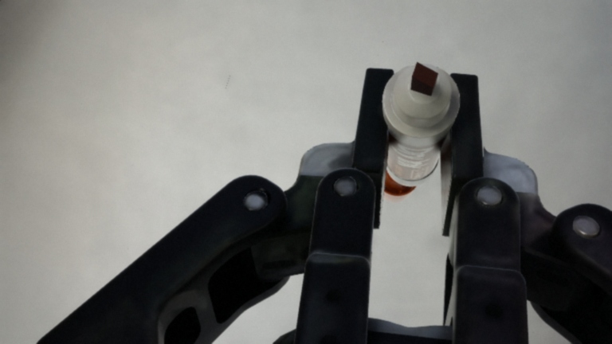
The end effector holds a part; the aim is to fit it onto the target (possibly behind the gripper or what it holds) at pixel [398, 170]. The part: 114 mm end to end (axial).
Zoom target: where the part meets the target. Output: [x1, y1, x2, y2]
[370, 120, 470, 220]
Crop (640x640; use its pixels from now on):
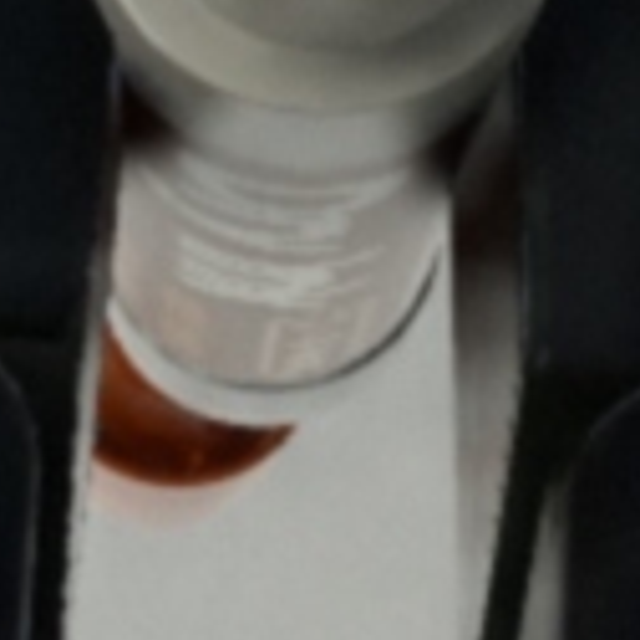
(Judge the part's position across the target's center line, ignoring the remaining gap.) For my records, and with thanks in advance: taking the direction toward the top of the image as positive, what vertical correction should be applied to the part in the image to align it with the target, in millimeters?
+2.2 mm
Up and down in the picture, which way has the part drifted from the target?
Down
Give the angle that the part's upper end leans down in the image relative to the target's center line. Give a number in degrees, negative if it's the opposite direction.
5.2
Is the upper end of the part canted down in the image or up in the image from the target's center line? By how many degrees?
Down, 5.2°
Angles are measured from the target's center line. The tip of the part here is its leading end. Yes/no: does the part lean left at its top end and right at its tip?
yes
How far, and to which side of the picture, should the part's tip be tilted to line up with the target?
2.2° to the left
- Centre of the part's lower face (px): (261, 266)
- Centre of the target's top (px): (181, 323)
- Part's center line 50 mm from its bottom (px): (289, 98)
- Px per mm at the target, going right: 16.4
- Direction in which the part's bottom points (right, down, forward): [0.13, 0.13, 0.98]
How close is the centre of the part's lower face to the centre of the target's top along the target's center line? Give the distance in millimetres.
Hard to tell when looking along the axis: about 18 to 46 mm. A look from the side would settle it.
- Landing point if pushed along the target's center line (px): (237, 358)
